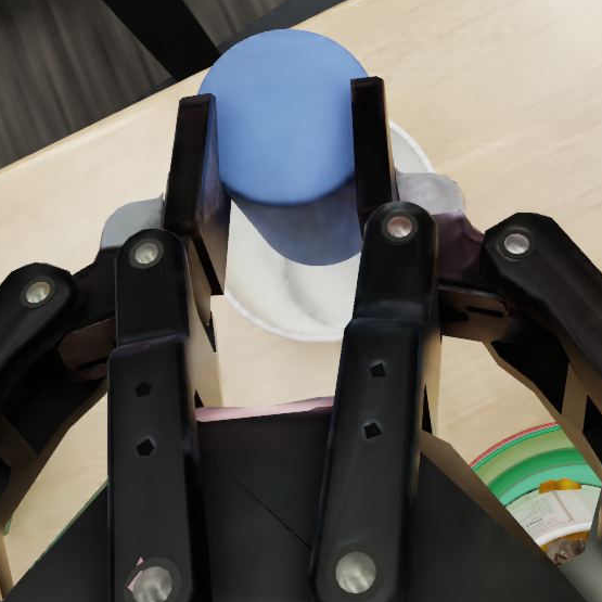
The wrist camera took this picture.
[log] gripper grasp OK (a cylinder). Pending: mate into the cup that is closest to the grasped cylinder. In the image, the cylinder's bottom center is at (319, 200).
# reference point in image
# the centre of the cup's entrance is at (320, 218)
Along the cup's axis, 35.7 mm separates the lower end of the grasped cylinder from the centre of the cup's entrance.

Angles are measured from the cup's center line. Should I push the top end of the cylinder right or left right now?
Left
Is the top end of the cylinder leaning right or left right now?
Right
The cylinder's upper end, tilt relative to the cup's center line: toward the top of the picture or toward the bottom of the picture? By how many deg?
1 degree up
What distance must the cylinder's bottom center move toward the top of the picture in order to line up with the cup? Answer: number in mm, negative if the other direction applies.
1.6
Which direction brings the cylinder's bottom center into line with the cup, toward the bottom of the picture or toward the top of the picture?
up
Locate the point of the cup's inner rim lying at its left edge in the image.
(207, 222)
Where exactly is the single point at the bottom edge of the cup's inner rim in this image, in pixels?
(320, 336)
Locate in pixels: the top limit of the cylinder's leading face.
(320, 135)
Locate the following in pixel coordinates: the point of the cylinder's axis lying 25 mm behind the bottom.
(310, 177)
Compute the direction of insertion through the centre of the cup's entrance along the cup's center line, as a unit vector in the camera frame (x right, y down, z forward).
[0.15, 0.22, 0.96]
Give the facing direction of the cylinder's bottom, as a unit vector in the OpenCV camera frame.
[0.09, 0.24, 0.97]
